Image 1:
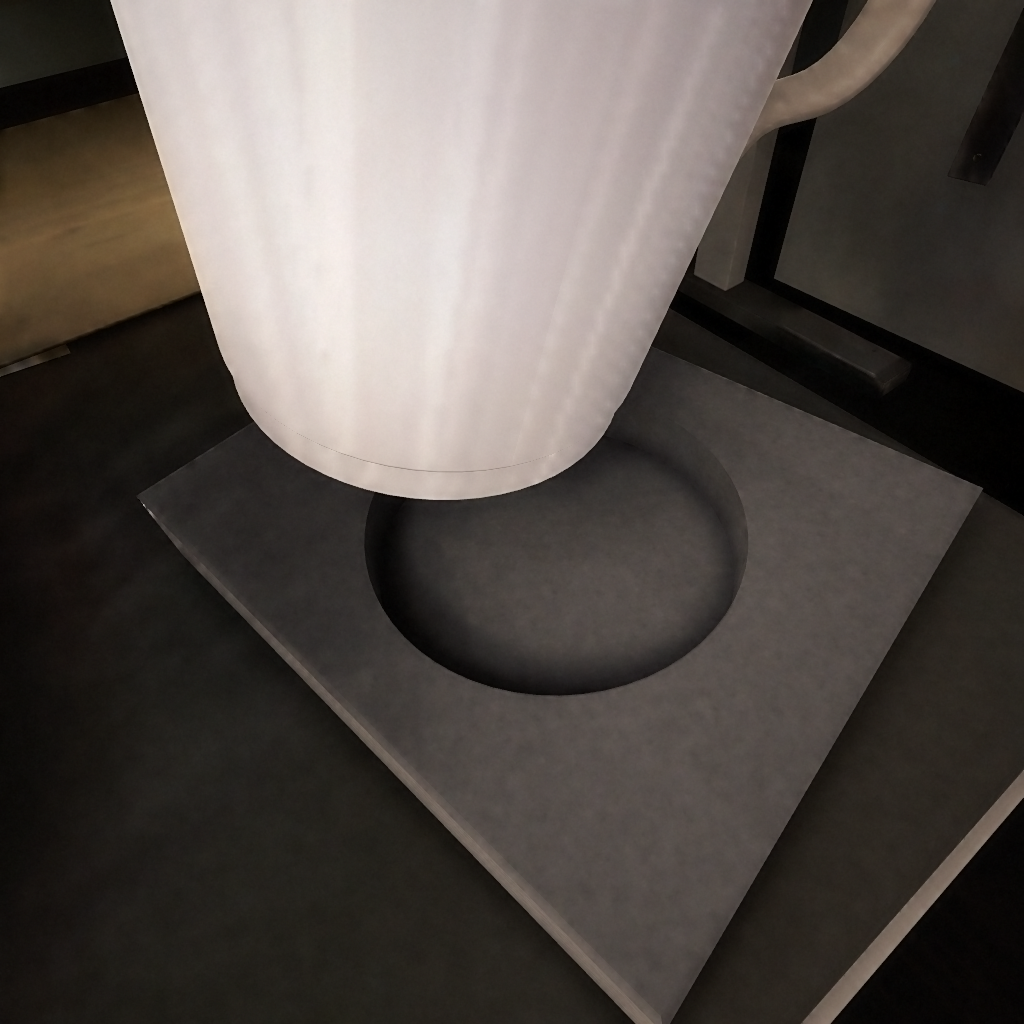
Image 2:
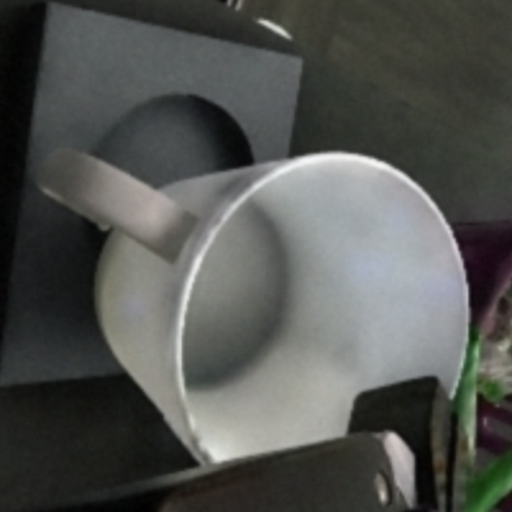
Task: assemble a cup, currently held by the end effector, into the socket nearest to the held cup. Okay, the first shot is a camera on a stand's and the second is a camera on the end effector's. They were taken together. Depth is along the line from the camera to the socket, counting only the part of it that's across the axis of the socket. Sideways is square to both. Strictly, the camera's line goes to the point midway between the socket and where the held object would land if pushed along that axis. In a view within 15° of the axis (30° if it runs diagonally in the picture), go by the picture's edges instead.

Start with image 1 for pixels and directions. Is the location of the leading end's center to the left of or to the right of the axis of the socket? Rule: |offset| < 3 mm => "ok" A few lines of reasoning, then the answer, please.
Leading end at (433, 352), socket at (550, 512)
Gap along the axis ≈ 22.5 mm
Pushed straight in, it lands at (452, 447)
Its miss has a component of 89.3 px left
Scale that way ≈ 5.38 px/mm
Offset = 89.3 / 5.38 = 16.6 mm
Final answer: Left
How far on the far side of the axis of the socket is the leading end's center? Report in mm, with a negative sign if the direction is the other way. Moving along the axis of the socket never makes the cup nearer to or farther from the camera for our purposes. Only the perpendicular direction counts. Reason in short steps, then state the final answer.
Image 1: leading end at (433, 352), socket at (550, 512)
Image 2: leading end at (193, 281), socket at (174, 190)
Let g be the gap along the axis, d the offset away from image 1's camera, and s the offset to the right in image 1
s ≈ -16.6 mm
In image 1 it looks 27.6 mm out along the axis: 0.64 g + 0.76 d + 0.09 s = 27.6
In image 2 it looks 16.6 mm out along the axis: 0.48 g - 0.38 d - 0.79 s = 16.6
Solving: g = 22.5 mm, d = 19.3 mm
Final answer: 19.3
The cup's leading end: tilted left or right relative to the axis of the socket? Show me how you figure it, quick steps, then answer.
Leading end at (433, 352)
30 mm back along its center line: (445, 167)
If it were straight, that would be at (396, 162)
The difference has a component of 47.7 px right
At about 7.61 px/mm, that's 47.7 / 7.61 = 6.3 mm
Its rear end leans asin(6.3 / 30) = 12° that way, so its leading end points left
Final answer: Left
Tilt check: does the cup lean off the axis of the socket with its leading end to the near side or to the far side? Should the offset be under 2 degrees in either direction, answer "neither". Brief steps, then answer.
If it were straight, the cup would be seen about 55° from end-on
It's seen about 52° from end-on
Its rear end leans 55 - 52 = 3° to the near side, so its leading end points to the far side
Final answer: Far side
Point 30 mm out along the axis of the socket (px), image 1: (546, 375)
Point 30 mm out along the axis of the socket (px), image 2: (218, 208)
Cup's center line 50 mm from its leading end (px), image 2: (267, 305)
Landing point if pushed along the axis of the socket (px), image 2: (162, 262)
